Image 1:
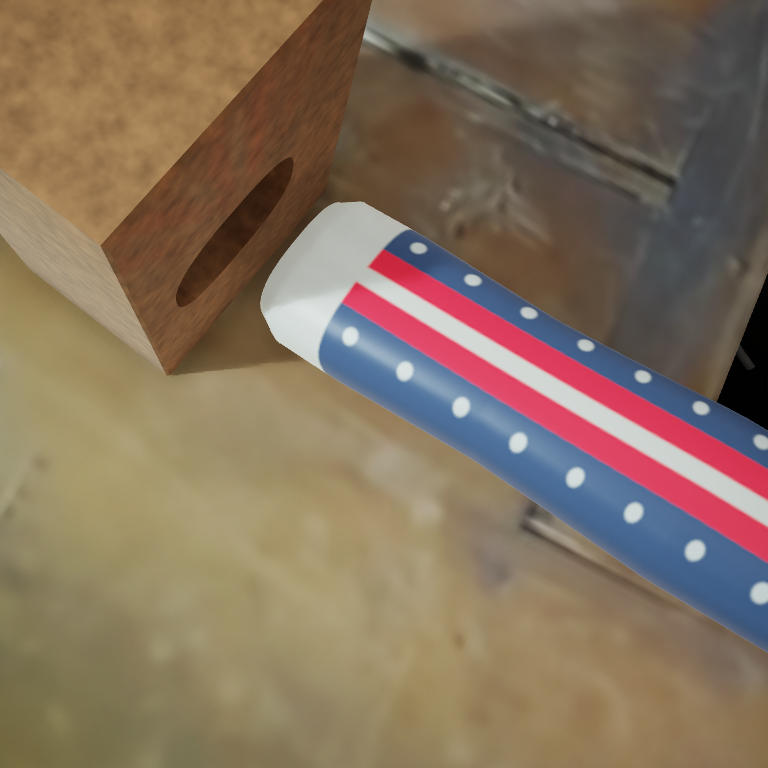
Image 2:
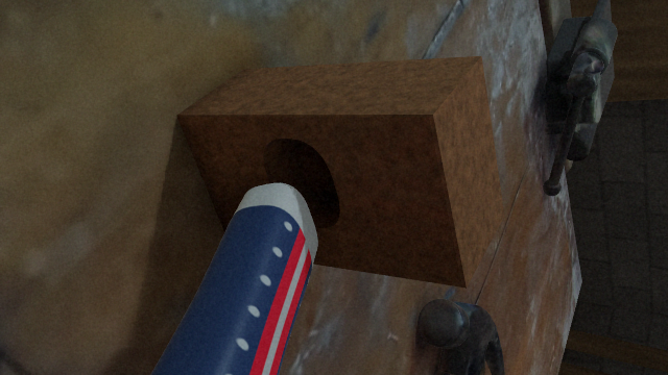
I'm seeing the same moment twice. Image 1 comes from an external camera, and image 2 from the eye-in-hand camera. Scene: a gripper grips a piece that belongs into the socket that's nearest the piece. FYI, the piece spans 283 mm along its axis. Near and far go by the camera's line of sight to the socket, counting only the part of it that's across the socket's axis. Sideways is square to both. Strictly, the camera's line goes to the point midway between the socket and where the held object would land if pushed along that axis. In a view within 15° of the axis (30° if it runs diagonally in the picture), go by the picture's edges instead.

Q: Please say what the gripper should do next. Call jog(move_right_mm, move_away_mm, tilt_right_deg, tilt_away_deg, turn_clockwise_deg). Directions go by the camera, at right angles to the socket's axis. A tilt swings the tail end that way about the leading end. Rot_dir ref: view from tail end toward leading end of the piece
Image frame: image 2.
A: jog(-3.1, -2.1, -13, 16, 0)
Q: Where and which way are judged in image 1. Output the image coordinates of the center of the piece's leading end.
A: (301,260)
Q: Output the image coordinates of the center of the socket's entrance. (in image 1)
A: (236,233)
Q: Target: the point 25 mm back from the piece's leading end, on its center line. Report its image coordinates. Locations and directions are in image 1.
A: (406,325)
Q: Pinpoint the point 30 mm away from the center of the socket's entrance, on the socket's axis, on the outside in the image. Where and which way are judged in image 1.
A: (360,330)
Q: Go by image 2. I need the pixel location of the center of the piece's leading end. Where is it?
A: (284,215)
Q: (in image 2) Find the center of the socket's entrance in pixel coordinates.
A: (301,184)
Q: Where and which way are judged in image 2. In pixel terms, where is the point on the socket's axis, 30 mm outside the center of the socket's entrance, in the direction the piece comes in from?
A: (248,238)
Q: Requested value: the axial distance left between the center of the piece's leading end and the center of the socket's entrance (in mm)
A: 12.8
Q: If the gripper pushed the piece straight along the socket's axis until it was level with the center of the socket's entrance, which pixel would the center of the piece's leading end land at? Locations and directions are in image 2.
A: (305,194)
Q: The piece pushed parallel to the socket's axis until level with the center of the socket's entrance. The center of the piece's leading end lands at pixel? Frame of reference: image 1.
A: (248,218)
